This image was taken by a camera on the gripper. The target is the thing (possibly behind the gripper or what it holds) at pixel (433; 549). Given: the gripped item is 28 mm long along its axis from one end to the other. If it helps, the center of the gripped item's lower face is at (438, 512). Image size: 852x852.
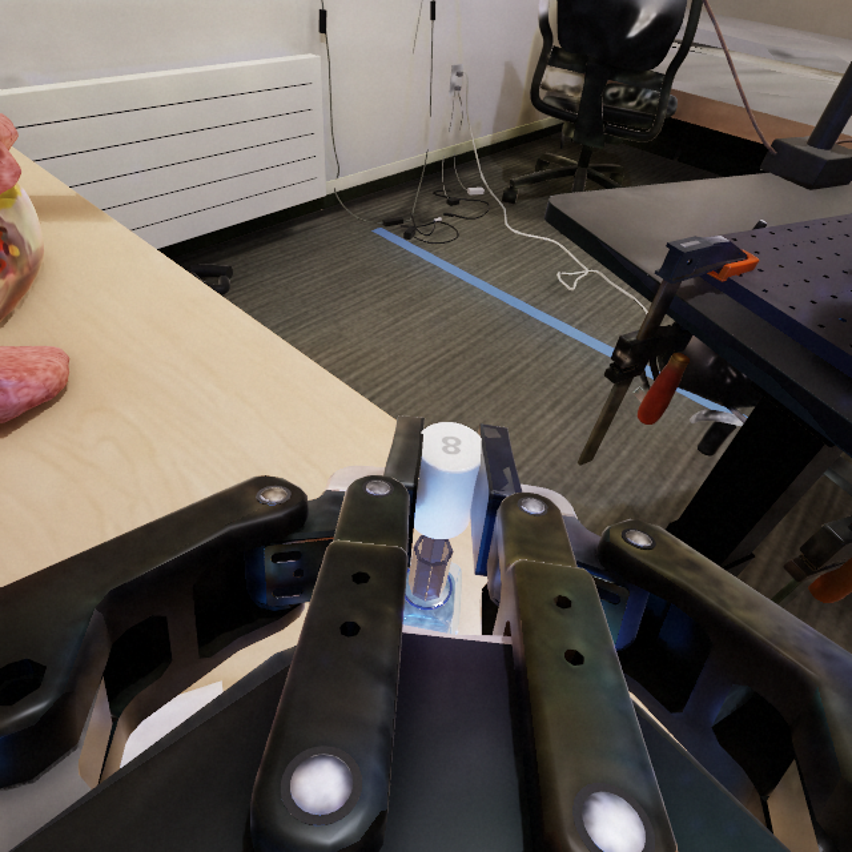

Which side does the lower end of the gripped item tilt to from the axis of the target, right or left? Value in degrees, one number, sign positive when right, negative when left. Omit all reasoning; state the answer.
-0.3

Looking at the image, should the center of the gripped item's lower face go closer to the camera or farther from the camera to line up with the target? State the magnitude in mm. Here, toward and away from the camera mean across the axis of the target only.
9.3 mm farther

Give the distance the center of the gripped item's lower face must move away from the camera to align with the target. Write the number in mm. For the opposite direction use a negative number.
9.3

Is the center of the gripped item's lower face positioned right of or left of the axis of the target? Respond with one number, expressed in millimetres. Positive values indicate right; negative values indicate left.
-0.4
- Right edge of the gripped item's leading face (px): (470, 518)
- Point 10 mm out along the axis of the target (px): (436, 532)
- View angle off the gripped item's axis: 36.9 deg
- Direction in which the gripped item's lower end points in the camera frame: [-0.10, 0.71, 0.70]
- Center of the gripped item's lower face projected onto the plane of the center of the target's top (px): (427, 573)
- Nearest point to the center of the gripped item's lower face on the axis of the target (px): (444, 487)
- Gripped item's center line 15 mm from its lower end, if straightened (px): (445, 478)
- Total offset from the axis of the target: 9.3 mm
